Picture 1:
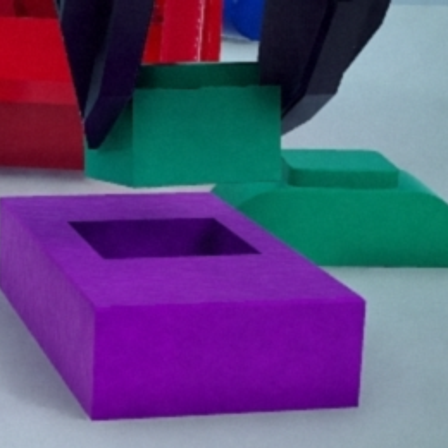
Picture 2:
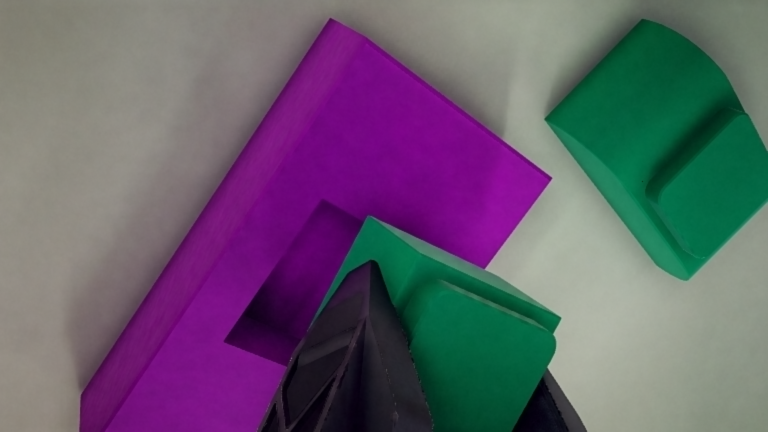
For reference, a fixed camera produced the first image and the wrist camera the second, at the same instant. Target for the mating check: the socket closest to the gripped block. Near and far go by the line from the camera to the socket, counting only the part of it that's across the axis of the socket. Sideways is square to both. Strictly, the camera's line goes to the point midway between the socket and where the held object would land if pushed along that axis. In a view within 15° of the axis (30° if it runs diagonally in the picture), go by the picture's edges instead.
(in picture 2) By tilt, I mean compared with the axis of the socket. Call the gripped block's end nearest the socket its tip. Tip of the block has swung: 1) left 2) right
1

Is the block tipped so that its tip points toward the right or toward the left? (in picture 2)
Its tip points toward the left.

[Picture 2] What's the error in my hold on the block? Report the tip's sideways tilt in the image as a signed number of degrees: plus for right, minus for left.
-6°

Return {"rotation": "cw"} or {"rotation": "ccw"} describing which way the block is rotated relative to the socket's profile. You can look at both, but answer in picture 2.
{"rotation": "ccw"}

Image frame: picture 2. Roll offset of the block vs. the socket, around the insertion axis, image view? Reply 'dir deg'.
ccw 4

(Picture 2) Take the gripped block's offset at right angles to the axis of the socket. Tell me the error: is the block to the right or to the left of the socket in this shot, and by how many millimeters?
To the right, 6.6 millimeters

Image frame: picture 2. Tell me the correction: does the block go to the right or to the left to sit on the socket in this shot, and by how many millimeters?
To the left, 6.6 millimeters

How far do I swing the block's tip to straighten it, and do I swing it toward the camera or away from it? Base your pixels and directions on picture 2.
4°, toward the camera

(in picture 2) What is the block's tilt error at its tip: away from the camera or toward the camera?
The tip is off by 4° away from the camera.

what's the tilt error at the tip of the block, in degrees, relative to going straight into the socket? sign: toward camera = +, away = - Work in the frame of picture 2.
-4°

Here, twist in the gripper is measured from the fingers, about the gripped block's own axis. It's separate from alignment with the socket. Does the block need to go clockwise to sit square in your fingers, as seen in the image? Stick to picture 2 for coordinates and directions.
Yes
